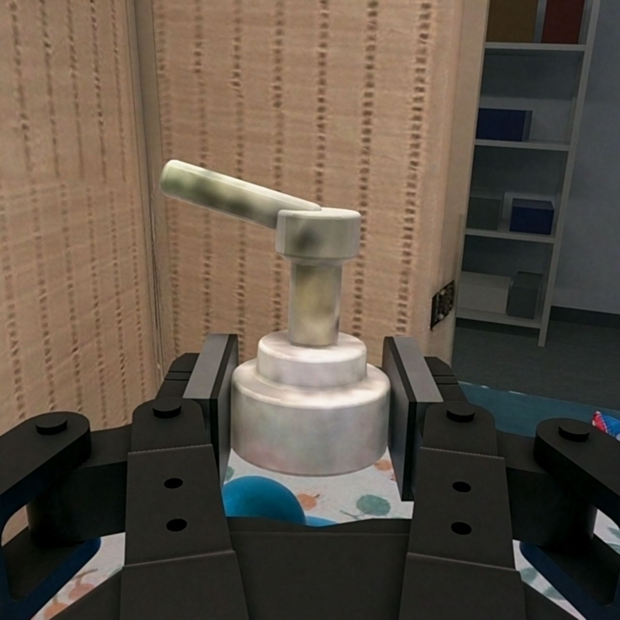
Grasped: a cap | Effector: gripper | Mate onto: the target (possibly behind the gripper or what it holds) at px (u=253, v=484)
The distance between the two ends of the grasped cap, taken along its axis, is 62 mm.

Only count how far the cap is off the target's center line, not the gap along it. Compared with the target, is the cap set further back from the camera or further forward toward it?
Further forward

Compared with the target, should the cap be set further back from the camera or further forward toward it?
Further back

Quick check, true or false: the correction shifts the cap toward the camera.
False

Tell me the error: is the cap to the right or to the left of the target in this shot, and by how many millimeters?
To the right, 13 millimeters

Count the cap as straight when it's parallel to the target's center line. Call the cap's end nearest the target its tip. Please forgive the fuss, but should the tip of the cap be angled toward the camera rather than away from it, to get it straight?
No

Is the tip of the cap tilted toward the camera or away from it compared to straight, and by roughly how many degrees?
Toward the camera, 4°

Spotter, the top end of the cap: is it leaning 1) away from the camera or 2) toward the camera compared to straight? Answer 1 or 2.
1
